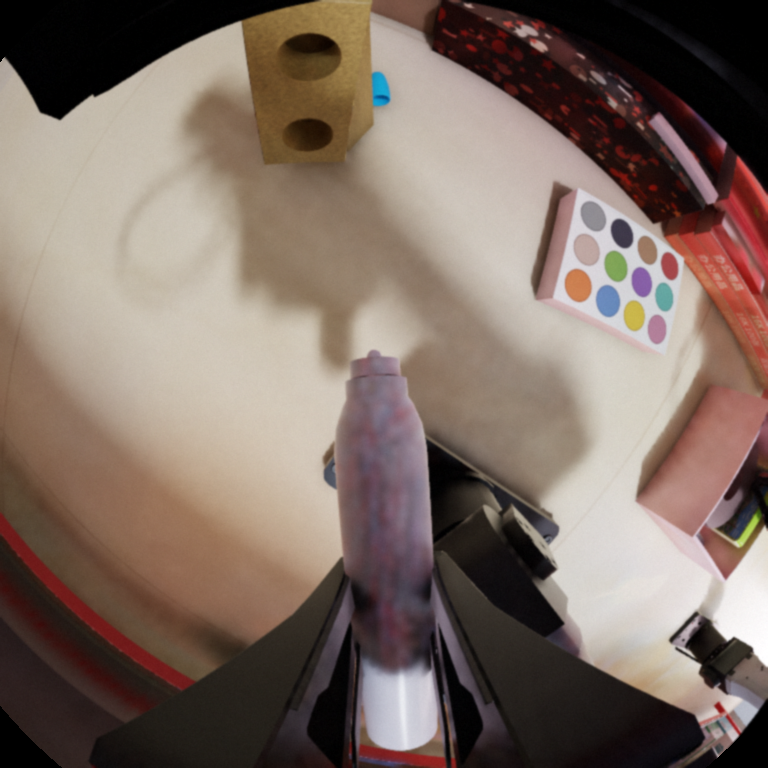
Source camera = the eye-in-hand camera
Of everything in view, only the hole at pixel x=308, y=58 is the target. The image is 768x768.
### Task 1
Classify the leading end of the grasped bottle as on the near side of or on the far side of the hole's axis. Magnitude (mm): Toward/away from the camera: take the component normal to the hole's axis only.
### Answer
Near side, 4 mm
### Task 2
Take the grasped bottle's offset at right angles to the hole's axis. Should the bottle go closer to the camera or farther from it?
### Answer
Farther
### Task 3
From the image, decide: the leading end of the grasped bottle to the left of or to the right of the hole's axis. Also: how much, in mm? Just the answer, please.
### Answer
Right, 18 mm
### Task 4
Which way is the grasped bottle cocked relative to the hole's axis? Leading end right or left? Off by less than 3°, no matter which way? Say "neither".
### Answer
neither
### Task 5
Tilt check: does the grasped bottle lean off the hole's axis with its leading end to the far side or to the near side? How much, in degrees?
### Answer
Far side, 5.1°
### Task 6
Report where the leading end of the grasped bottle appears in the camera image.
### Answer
(373, 349)
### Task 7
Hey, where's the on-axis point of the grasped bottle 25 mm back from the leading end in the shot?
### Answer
(380, 448)
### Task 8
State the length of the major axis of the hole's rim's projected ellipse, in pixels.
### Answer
66 px
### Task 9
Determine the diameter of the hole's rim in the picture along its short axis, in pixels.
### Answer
47 px
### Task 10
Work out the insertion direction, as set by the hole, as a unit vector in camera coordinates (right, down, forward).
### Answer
[-0.08, -1.00, 0.04]
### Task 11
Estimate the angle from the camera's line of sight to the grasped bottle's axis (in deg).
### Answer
76.7°
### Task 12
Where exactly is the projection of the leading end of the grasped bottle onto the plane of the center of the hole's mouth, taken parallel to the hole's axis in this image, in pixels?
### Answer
(353, 49)
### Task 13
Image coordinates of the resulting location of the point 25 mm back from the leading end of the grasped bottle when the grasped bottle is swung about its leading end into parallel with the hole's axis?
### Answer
(381, 447)
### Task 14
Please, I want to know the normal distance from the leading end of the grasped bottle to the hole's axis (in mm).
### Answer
19 mm
